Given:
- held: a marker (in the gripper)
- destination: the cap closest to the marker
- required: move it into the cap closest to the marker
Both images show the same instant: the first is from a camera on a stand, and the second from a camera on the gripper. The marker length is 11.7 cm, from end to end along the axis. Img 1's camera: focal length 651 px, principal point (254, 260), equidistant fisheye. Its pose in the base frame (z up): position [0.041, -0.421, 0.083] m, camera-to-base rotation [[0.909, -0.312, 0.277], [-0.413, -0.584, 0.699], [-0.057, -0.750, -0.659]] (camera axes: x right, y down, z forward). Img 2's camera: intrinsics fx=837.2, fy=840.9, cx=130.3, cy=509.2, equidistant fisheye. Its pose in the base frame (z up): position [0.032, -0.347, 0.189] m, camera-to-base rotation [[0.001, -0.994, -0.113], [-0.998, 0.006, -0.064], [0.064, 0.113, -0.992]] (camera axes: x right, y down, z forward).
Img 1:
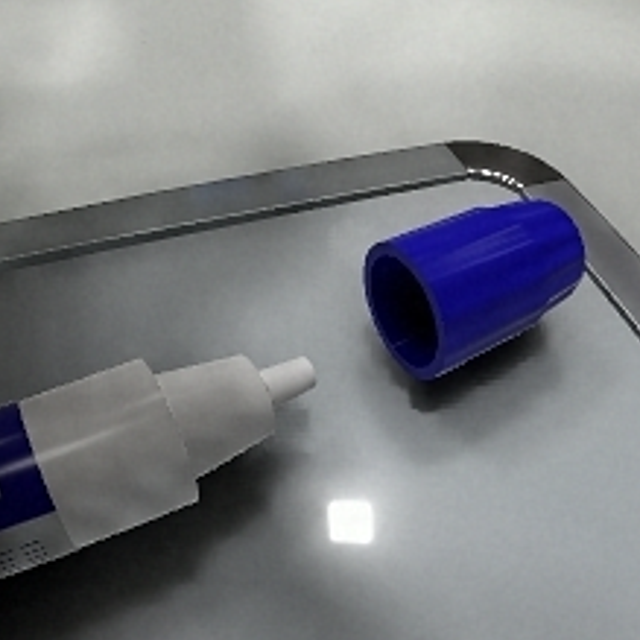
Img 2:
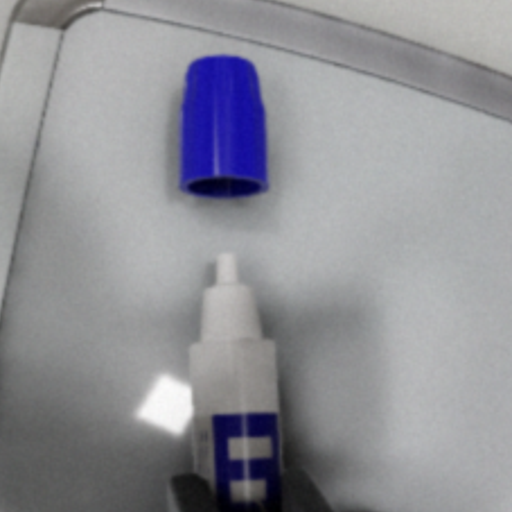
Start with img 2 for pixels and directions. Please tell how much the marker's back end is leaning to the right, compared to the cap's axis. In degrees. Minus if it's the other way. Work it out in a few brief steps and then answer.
Leading end at (225, 255)
30 mm back along its center line: (234, 401)
If it were straight, that would be at (226, 401)
The difference has a component of 8.4 px to the right
At about 4.94 px/mm, that's 8.4 / 4.94 = 1.7 mm
Its back end leans asin(1.7 / 30) = 3° that way, so its leading end points to the left
So: +3
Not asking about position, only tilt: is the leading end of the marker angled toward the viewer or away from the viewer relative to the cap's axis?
Away
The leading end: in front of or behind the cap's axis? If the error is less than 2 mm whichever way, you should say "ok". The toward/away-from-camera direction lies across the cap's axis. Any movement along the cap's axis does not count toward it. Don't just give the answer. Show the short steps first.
Img 2: leading end at (225, 255), cap at (224, 187)
Img 1: leading end at (308, 372), cap at (402, 312)
Let g be the gap along the axis, d the offset away from img 2's camera, and s the offset to the right in img 2
s ≈ 0.2 mm
In img 2 it looks 14.0 mm out along the axis: 0.96 g + 0.26 d = 14.0
In img 1 it looks 2.4 mm across the axis (down is positive): 0.73 d + 0.68 s = 2.4
Solving: g = 13.7 mm, d = 3.1 mm
So: Behind
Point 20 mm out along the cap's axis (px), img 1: (256, 371)
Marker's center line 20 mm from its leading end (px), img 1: (153, 434)
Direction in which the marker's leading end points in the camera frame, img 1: [0.89, -0.30, 0.34]
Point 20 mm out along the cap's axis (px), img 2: (225, 283)
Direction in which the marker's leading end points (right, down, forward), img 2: [-0.05, -1.00, -0.07]
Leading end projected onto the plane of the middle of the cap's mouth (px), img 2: (225, 191)
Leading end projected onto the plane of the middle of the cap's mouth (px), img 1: (402, 332)
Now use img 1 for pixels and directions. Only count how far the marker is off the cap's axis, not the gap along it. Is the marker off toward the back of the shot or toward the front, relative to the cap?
Toward the back
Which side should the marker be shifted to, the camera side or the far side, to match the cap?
The camera side, 2.0 mm.
